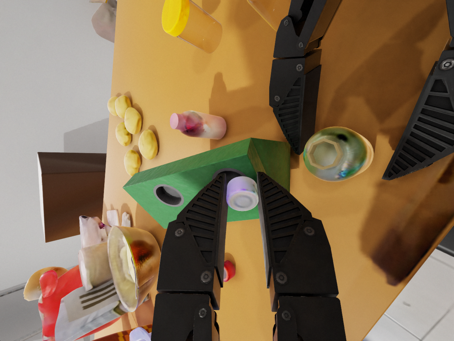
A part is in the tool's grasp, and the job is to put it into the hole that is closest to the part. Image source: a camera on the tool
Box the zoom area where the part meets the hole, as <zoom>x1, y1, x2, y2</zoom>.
<zoom>210, 150, 310, 250</zoom>
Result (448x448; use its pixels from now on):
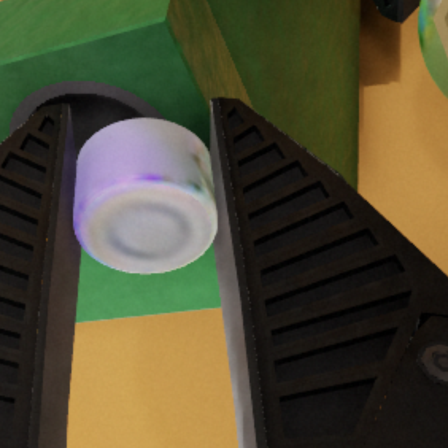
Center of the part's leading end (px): (143, 164)
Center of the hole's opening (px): (93, 149)
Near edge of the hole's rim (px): (105, 95)
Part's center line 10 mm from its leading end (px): (144, 206)
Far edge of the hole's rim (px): (82, 196)
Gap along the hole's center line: 3 mm
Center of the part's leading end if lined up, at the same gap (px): (90, 159)
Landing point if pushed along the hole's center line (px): (145, 154)
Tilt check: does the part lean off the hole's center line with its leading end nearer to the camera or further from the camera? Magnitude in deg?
3 degrees further
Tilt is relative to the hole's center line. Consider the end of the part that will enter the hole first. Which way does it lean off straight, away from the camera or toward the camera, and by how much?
Away from the camera, 3°
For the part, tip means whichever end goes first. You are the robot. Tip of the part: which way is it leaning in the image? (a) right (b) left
b
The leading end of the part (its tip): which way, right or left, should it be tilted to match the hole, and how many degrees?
Right, 9°
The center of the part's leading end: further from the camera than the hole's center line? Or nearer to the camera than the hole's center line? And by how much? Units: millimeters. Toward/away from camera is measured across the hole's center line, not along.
2 mm nearer
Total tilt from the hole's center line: 10 degrees
